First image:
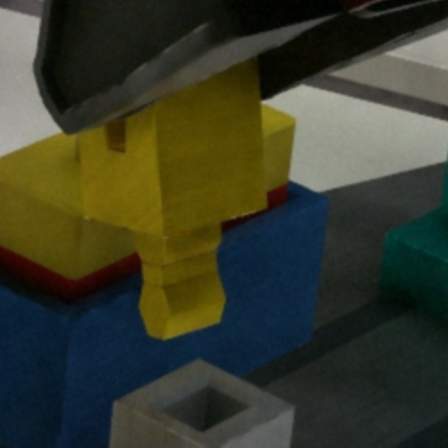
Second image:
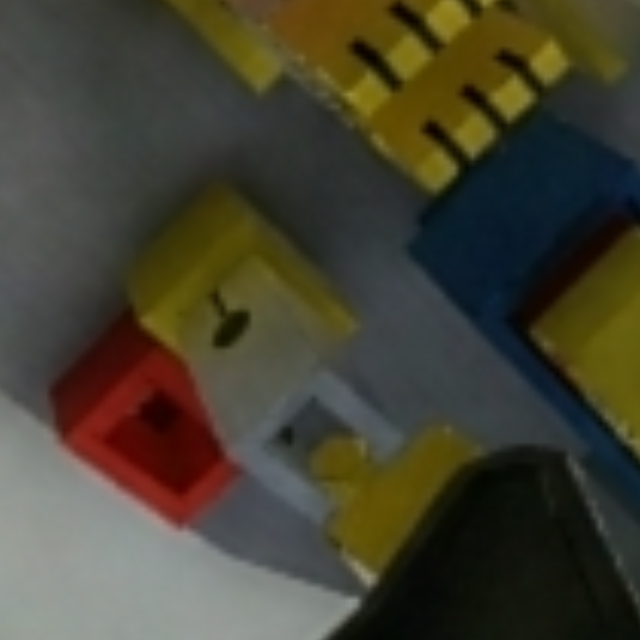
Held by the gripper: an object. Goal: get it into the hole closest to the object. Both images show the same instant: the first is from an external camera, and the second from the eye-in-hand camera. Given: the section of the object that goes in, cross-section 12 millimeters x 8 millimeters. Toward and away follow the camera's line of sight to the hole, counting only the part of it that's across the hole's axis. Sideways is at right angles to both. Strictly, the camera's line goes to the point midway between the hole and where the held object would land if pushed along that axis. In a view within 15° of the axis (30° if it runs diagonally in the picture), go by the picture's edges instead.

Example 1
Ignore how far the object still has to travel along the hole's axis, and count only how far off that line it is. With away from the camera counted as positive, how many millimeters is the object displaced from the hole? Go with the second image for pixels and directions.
-5 mm

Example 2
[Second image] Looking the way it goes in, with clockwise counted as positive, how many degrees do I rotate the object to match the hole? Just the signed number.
-10.6

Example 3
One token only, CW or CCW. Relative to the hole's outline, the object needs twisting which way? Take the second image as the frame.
CCW

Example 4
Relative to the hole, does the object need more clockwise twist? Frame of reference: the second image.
No.

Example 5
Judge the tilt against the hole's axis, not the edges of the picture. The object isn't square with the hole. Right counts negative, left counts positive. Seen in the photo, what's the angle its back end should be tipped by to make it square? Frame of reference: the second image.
14.7°
